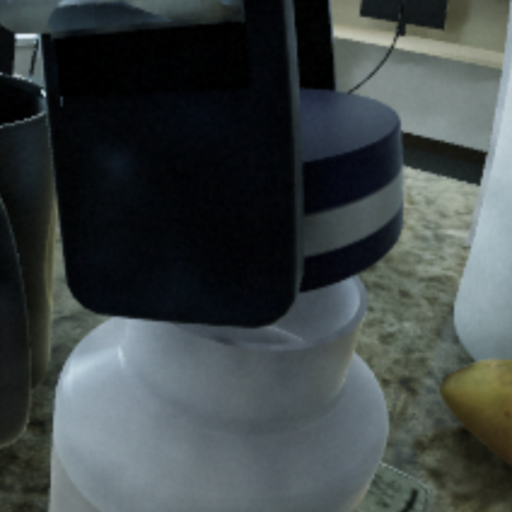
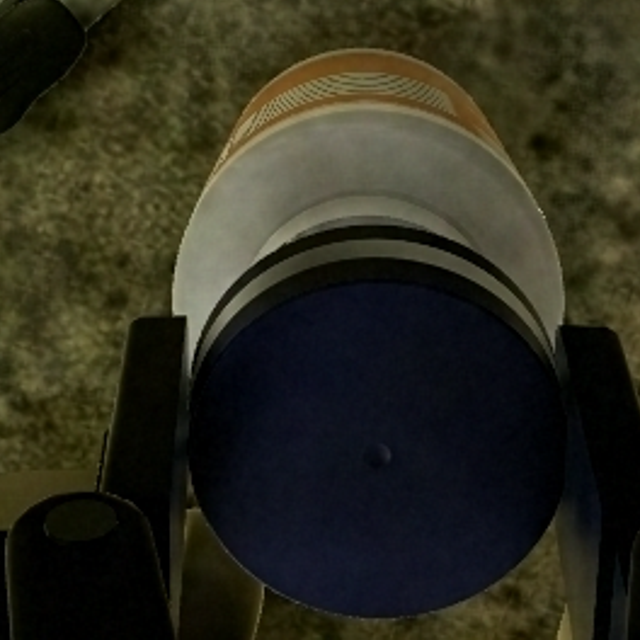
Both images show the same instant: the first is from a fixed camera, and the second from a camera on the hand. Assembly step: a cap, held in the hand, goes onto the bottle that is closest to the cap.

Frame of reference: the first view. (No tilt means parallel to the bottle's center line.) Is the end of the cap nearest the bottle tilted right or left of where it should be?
right
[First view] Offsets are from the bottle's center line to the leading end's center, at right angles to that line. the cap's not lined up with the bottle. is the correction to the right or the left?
to the right
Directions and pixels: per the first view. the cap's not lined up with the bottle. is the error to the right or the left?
to the left
